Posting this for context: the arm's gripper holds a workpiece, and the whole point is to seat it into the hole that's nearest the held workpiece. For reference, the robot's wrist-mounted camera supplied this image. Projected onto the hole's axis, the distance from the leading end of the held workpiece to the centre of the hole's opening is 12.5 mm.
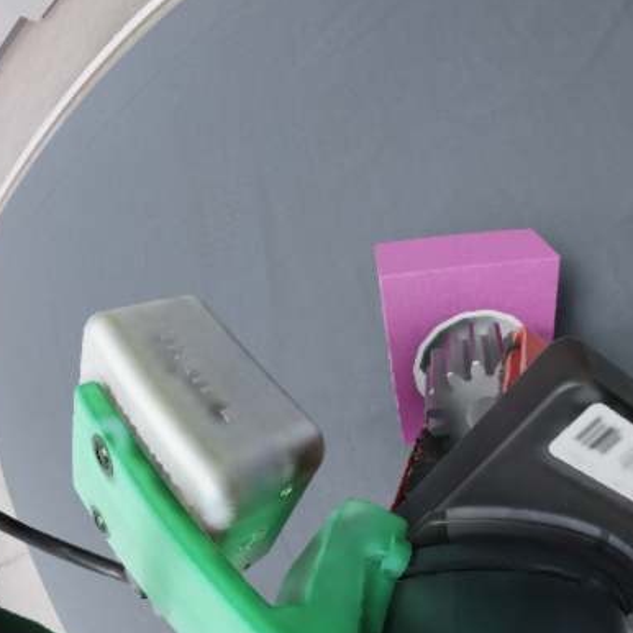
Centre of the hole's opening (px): (476, 365)
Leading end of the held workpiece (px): (483, 371)
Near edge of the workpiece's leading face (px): (464, 324)
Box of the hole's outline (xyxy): [419, 315, 529, 409]
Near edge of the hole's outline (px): (456, 320)
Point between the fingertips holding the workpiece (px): (489, 384)
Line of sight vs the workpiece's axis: 34°
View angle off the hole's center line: 38°
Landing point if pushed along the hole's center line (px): (475, 353)

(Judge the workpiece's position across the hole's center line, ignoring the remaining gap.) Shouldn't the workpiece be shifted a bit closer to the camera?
No

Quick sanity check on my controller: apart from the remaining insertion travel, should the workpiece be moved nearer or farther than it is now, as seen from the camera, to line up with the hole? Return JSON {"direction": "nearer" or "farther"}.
{"direction": "farther"}

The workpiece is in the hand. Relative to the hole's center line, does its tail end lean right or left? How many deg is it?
Left, 9°

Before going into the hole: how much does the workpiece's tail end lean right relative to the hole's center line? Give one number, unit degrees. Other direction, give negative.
-9

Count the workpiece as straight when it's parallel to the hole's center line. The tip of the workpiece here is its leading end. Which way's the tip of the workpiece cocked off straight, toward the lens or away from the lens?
Away

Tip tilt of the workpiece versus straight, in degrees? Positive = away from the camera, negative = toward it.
+5°
